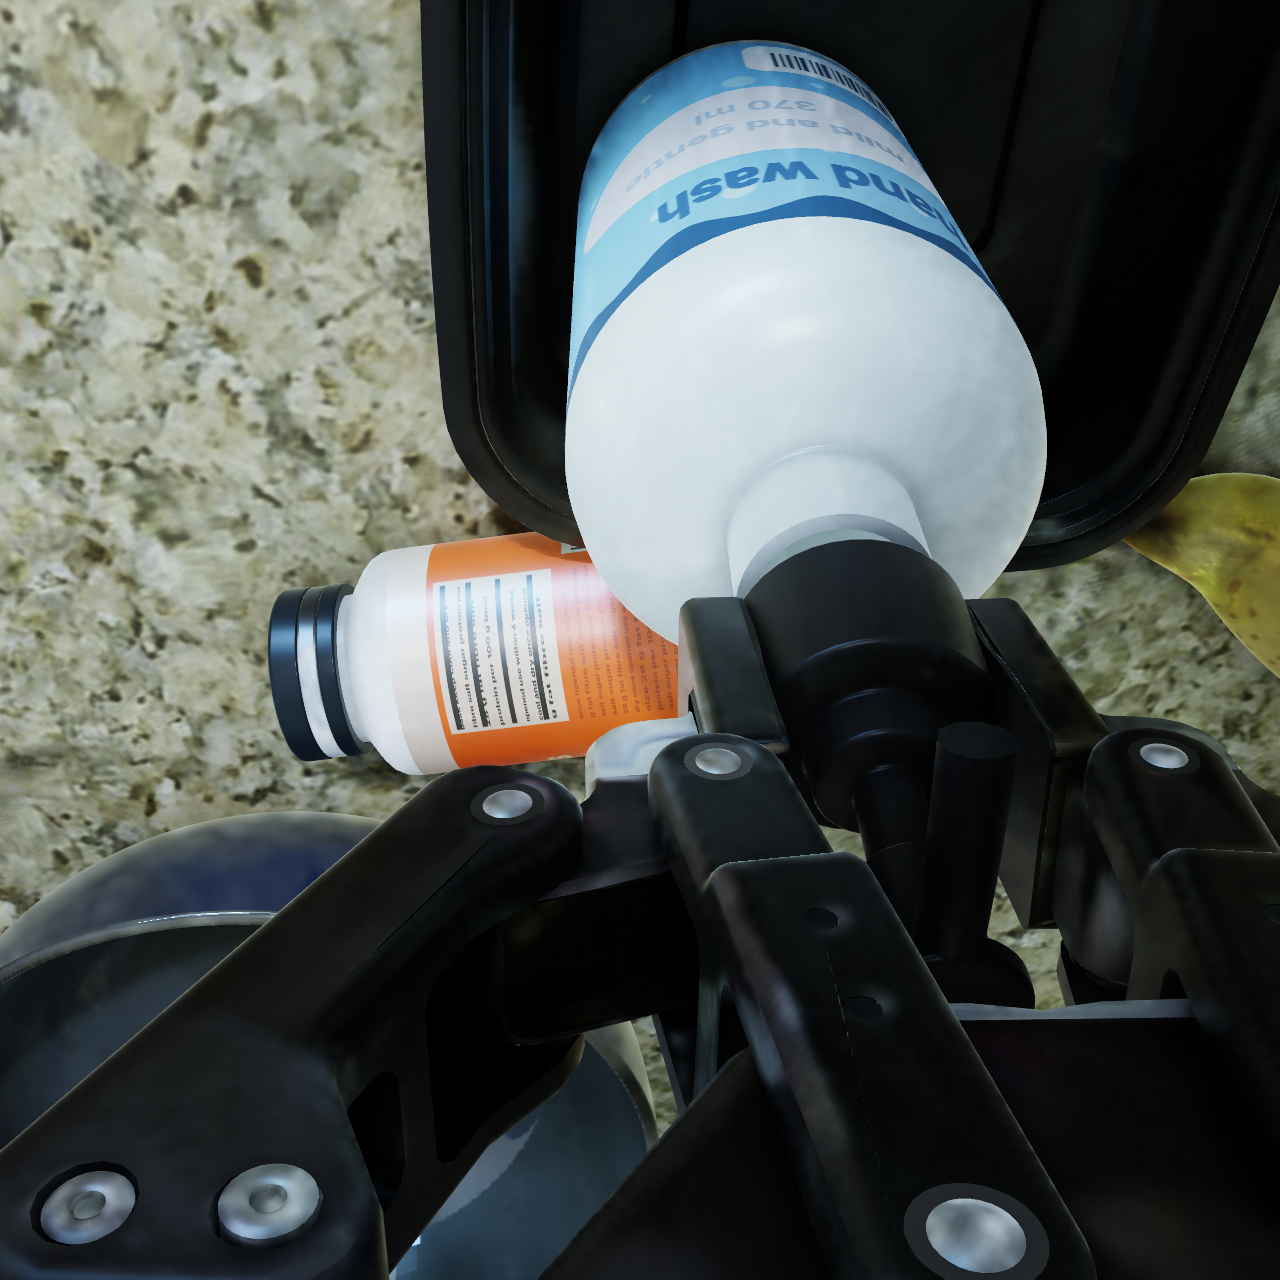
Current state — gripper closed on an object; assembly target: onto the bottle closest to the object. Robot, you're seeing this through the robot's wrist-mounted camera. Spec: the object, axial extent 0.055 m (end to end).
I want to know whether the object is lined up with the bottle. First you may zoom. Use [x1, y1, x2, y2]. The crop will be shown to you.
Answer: [430, 420, 1100, 1090]
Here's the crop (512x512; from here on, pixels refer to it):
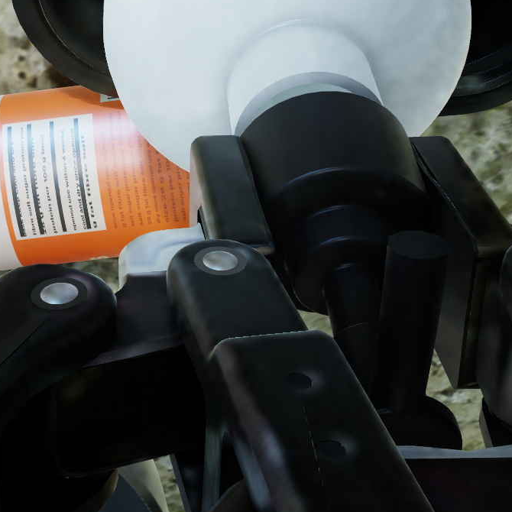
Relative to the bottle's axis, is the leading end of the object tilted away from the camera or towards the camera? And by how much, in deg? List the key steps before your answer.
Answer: If it were straight, the object would be seen about 35° from end-on
It's seen about 39° from end-on
Its rear end leans 39 - 35 = 4° away from the camera, so its leading end points towards the camera
So: towards, 4°
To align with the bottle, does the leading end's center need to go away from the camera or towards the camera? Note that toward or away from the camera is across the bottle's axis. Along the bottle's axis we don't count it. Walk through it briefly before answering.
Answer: Leading end at (319, 163), bottle at (311, 139)
Gap along the axis ≈ 2.9 mm
Pushed straight on, it lands at (316, 153)
Its miss has a component of 14.2 px away from the camera
Scale that way ≈ 5.35 px/mm
Offset = 14.2 / 5.35 = 2.7 mm
So: towards
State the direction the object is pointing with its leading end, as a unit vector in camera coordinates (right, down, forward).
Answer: [-0.04, -0.62, 0.79]
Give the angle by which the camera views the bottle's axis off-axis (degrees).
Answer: 34°
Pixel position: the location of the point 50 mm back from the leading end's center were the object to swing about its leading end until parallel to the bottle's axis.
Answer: (379, 403)
